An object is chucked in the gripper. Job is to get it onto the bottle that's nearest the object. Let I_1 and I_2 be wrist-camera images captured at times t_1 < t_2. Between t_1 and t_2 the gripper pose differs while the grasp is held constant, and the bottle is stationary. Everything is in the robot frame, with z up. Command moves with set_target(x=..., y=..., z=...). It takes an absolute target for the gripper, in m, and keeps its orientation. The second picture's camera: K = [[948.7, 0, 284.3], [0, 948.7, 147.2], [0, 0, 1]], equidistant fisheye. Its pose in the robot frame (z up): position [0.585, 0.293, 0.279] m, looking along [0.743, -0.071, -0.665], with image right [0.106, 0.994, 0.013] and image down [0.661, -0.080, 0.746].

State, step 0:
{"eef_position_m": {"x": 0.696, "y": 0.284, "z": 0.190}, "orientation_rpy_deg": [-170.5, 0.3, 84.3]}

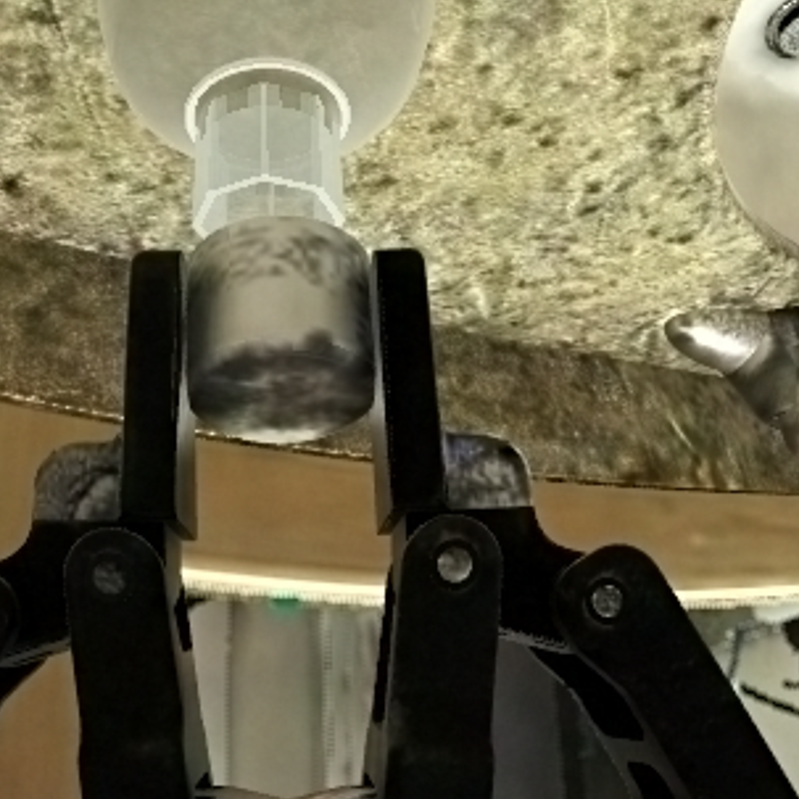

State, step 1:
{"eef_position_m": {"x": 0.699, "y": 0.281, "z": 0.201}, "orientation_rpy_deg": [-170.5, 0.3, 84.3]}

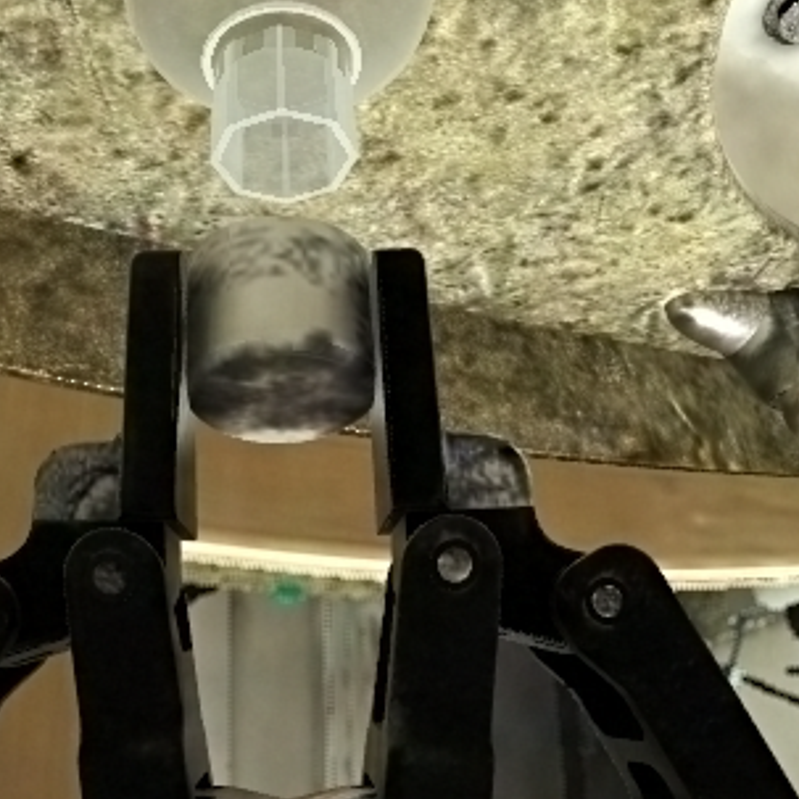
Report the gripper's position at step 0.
{"x": 0.696, "y": 0.284, "z": 0.190}
